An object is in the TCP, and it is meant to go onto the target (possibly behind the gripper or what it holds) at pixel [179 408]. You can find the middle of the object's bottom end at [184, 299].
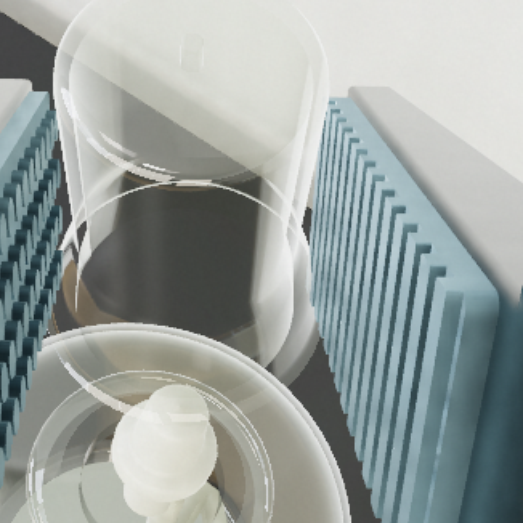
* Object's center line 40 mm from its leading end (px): [191, 64]
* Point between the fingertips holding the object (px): [188, 197]
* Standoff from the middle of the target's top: 33.1 mm
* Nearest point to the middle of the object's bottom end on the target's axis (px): [217, 302]
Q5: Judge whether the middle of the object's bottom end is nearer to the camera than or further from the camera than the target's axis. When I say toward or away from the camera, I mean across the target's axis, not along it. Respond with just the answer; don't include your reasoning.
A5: Nearer
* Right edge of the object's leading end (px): [320, 335]
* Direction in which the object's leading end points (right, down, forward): [-0.01, 0.37, 0.93]
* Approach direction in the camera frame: [-0.15, 0.37, 0.92]
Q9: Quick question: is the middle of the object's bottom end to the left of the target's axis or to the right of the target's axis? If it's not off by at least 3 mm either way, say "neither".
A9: Left
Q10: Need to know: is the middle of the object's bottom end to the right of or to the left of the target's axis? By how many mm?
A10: Left, 4.0 mm
